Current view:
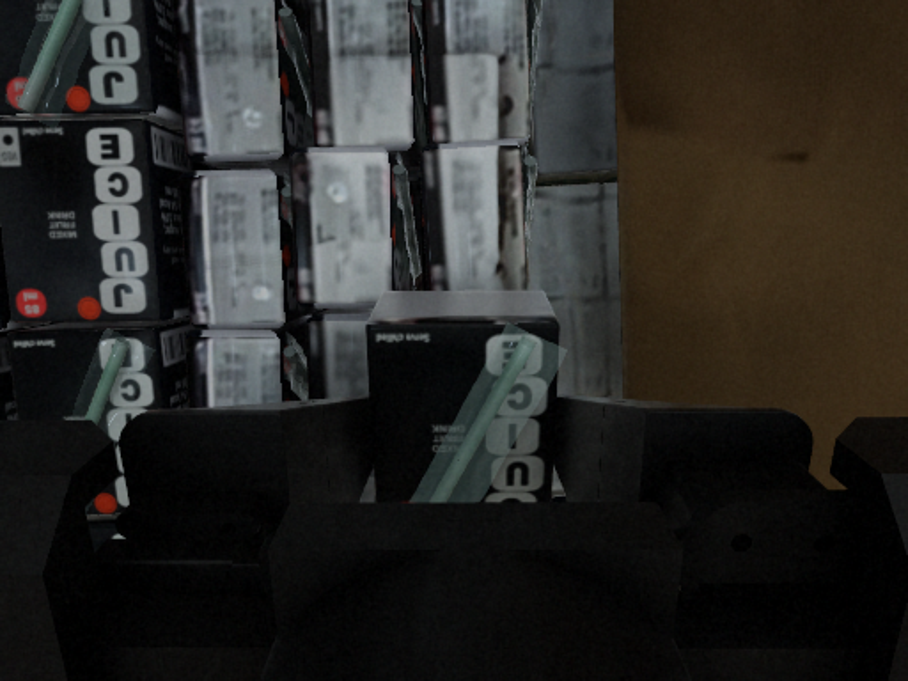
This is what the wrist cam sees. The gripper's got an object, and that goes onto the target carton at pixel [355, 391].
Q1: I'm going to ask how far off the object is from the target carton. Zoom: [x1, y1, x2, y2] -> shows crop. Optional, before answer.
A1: [200, 70, 730, 600]
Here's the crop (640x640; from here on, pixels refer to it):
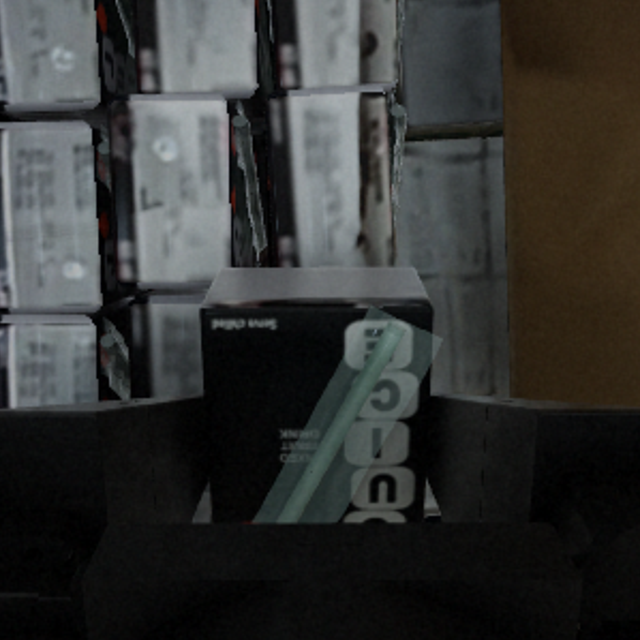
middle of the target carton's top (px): [187, 389]
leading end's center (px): [317, 381]
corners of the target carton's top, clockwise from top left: [124, 295], [244, 295], [247, 479], [131, 479]
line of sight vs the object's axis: 23°
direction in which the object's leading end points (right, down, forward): [0.02, -0.33, 0.94]
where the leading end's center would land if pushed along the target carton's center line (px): [317, 374]
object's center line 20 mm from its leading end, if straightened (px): [317, 400]

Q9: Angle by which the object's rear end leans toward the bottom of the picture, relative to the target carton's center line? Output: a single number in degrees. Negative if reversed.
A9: +11

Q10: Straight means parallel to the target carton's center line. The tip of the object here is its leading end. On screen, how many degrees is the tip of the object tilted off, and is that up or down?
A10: 11°, up

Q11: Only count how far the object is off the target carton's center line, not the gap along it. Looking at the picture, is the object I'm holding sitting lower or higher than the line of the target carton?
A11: higher

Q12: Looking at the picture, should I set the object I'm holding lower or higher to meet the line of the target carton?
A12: lower

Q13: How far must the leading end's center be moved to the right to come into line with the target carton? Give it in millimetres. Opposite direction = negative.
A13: -34.9

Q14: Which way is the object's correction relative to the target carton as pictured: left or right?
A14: Left
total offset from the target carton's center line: 35.2 mm
